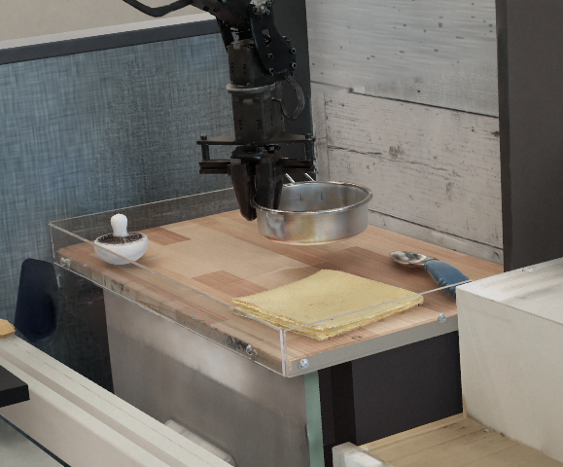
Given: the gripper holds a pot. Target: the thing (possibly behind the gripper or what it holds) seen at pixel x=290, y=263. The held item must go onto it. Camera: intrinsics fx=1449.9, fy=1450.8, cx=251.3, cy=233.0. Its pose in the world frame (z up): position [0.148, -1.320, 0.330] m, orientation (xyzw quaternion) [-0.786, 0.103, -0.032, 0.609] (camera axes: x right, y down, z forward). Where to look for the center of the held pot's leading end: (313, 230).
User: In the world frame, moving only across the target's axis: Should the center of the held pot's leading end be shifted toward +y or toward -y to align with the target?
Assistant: +y
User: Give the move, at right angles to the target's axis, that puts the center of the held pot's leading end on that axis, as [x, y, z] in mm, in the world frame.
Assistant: [-15.0, 24.3, 0.0]
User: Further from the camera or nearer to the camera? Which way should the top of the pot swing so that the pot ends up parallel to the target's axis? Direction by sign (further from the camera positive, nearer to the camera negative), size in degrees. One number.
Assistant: +1.3
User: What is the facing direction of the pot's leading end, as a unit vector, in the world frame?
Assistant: [-0.01, 0.02, -1.00]
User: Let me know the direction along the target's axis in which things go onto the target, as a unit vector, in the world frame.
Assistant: [0.00, 0.00, -1.00]
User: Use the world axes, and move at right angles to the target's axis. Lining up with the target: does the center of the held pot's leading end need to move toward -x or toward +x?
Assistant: -x
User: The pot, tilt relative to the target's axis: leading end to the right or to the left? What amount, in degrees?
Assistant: 0.8° left
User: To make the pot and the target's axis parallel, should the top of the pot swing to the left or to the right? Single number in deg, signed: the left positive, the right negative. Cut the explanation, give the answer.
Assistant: +0.8
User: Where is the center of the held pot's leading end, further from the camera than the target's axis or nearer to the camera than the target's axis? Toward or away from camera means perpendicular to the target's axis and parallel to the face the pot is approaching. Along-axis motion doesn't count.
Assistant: nearer
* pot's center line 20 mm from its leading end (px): (311, 206)
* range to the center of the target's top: 119.2 cm
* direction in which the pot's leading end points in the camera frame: [0.06, 0.96, 0.28]
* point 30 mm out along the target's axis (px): (288, 228)
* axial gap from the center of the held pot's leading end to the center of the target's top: 31.8 mm
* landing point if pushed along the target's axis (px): (315, 268)
